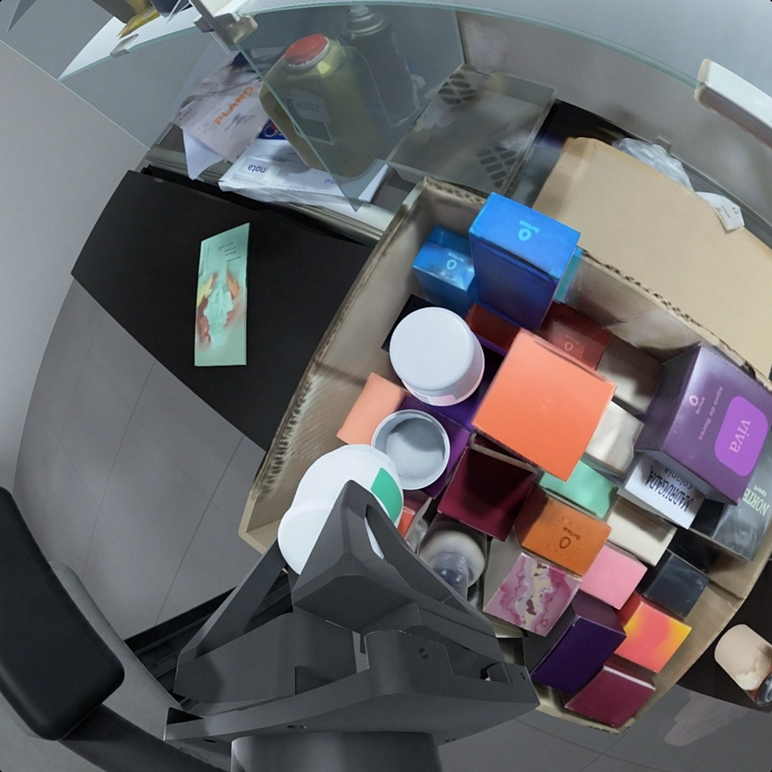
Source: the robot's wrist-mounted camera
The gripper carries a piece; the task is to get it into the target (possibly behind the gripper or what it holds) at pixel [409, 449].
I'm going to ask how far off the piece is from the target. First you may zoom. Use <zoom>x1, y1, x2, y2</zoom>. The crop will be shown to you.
<zoom>280, 370, 500, 590</zoom>
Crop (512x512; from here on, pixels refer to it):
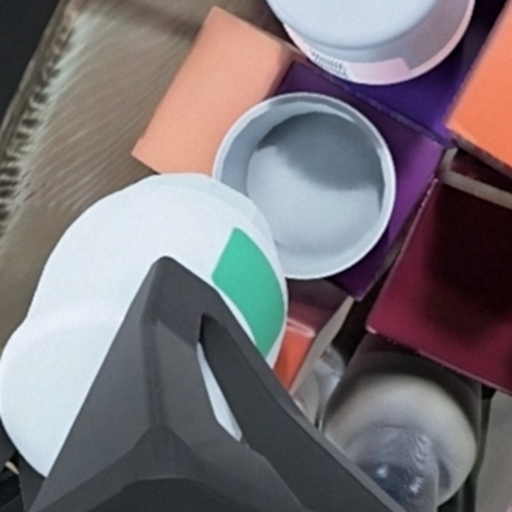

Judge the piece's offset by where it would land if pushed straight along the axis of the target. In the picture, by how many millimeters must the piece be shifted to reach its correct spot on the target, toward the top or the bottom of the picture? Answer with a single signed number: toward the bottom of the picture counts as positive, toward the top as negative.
-16 mm

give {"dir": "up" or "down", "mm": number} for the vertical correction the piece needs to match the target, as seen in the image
{"dir": "up", "mm": 16}

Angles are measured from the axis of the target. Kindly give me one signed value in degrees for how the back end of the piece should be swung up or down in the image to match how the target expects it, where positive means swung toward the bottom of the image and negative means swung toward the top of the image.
-17.6°

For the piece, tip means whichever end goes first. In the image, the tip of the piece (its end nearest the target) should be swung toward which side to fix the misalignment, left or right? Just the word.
right

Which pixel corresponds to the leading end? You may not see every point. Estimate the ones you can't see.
[186, 256]

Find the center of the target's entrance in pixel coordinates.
[301, 186]

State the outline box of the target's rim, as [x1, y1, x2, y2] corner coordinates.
[219, 103, 384, 270]

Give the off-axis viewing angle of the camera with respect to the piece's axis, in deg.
27.3

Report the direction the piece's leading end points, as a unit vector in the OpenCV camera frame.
[0.13, -0.18, 0.97]

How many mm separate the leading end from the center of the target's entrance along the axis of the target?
Unclear from nearly end-on: probably 23 to 49 mm. A look from the side would settle it.

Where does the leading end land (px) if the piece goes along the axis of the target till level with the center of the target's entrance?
[228, 241]

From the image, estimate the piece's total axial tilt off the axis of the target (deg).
19.2
